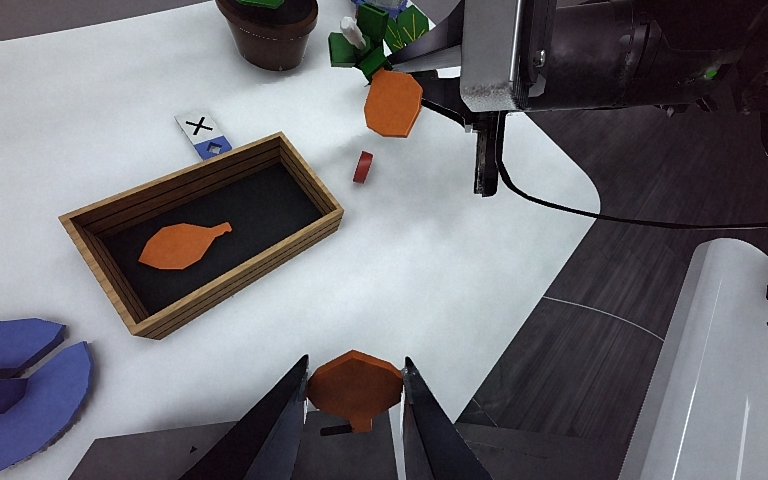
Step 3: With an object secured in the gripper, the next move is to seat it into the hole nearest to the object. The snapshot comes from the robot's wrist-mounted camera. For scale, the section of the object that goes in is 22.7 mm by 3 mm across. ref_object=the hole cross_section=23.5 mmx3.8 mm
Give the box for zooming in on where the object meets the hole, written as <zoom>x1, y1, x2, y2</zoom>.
<zoom>290, 170, 600, 480</zoom>
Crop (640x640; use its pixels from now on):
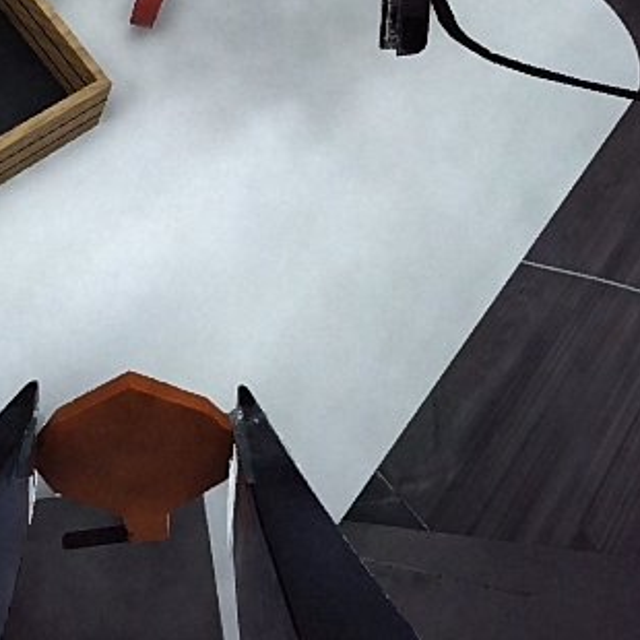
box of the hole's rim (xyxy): [61, 519, 166, 550]
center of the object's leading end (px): (148, 532)
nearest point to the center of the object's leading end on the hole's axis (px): (107, 479)
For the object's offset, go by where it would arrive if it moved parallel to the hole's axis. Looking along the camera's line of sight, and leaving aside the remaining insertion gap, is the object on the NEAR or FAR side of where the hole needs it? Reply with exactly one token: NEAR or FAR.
NEAR
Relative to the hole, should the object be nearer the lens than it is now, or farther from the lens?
Farther
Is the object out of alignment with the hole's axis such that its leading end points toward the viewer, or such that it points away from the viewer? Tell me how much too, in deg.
10° away
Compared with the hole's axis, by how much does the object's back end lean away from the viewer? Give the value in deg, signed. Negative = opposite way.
-10
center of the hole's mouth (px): (114, 534)
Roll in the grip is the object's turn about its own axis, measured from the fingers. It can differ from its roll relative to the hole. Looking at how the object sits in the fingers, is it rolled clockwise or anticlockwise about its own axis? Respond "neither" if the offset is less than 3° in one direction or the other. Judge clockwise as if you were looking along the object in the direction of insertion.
anticlockwise
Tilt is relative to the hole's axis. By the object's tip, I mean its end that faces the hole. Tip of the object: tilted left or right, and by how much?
Right by 2°
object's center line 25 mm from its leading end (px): (141, 479)
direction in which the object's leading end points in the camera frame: [0.00, 0.77, 0.64]
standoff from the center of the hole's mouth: 0.021 m
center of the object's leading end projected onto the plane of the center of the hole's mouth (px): (152, 587)
